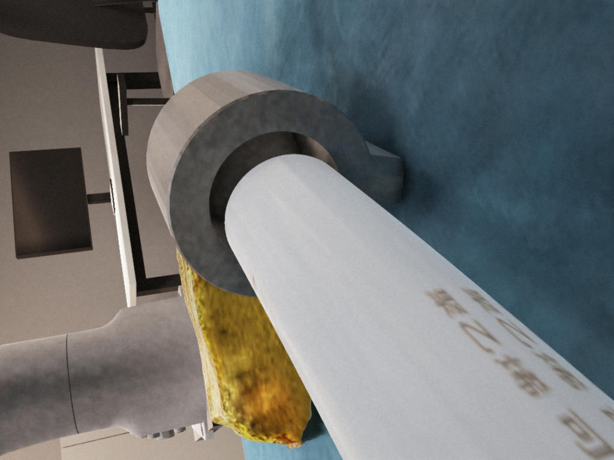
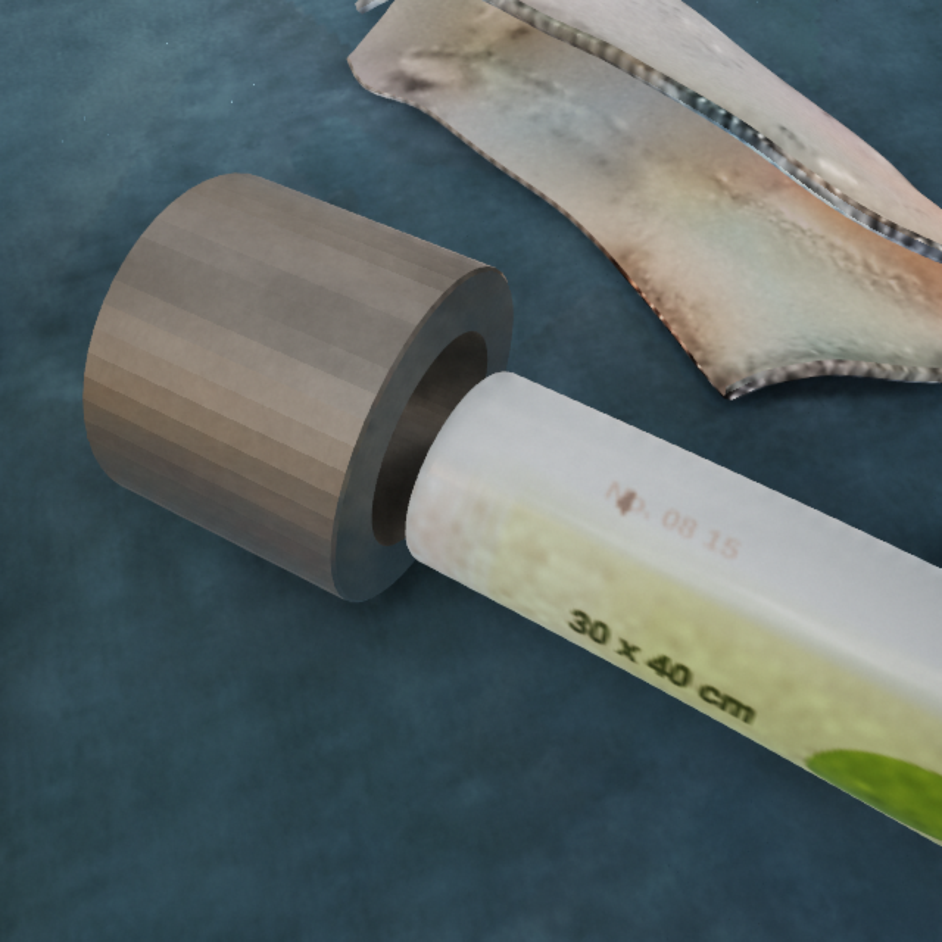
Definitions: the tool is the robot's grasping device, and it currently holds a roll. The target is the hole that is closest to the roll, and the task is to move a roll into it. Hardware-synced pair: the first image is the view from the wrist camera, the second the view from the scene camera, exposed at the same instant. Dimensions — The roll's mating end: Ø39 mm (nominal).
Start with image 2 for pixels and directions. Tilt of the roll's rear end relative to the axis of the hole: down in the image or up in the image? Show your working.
Leading end at (458, 463)
50 mm back along its center line: (708, 590)
If it were straight, that would be at (714, 578)
The difference has a component of 12.7 px down in the image
At about 5.88 px/mm, that's 12.7 / 5.88 = 2.2 mm
Its rear end leans asin(2.2 / 50) = 3° that way, so its leading end points up in the image
=> down
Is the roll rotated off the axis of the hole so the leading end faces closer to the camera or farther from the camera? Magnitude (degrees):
farther, 2 degrees
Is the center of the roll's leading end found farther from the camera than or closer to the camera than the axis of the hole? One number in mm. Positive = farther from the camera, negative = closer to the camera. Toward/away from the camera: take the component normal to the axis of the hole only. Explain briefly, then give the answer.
Image 2: leading end at (458, 463), hole at (433, 440)
Image 1: leading end at (286, 214), hole at (278, 201)
Let g be the gap along the axis, d the offset away from image 2's camera, and s the offset downward in image 2
s ≈ 2.0 mm
In image 2 it looks 6.0 mm out along the axis: 0.95 g + 0.31 d = 6.0
In image 1 it looks 1.0 mm across the axis (down is positive): -0.96 d + 0.27 s = 1.0
Solving: g = 6.5 mm, d = -0.5 mm
=> -0.5
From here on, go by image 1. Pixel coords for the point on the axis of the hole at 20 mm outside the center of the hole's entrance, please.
(300, 223)
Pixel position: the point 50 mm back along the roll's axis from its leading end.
(356, 300)
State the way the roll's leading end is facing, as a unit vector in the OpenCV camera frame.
[-0.34, -0.41, 0.84]
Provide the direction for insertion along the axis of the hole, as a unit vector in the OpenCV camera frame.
[-0.36, -0.36, 0.86]
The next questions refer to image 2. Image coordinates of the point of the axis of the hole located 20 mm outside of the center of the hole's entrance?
(529, 483)
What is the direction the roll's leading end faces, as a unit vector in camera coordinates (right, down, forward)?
[-0.85, -0.43, 0.30]
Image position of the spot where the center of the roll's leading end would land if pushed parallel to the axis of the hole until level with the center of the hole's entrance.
(428, 449)
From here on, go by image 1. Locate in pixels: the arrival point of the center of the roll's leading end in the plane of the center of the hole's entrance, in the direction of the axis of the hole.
(279, 207)
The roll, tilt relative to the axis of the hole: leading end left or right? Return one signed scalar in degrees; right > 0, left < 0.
1
